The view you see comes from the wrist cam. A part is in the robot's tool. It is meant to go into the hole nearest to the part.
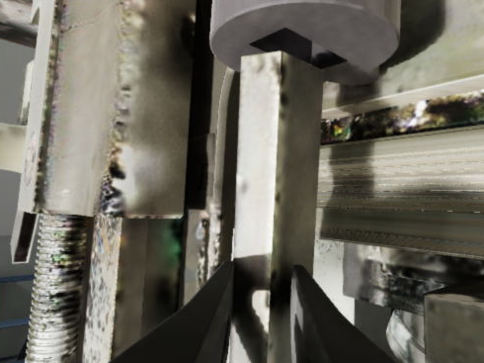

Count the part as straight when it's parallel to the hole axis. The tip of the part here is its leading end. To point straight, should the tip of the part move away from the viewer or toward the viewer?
away
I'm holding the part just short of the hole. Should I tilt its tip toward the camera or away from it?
Away from the camera.
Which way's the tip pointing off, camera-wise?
Toward the camera.
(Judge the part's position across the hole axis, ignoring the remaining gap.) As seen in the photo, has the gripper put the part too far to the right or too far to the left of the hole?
It has put it too far to the left.
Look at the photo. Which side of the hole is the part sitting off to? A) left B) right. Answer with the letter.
A
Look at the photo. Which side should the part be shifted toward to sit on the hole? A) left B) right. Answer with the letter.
B
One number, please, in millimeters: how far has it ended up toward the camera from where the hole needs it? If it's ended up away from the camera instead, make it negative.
+2.4 mm
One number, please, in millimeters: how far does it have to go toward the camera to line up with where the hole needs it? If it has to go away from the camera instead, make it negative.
-2.4 mm
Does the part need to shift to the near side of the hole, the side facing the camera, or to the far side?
far
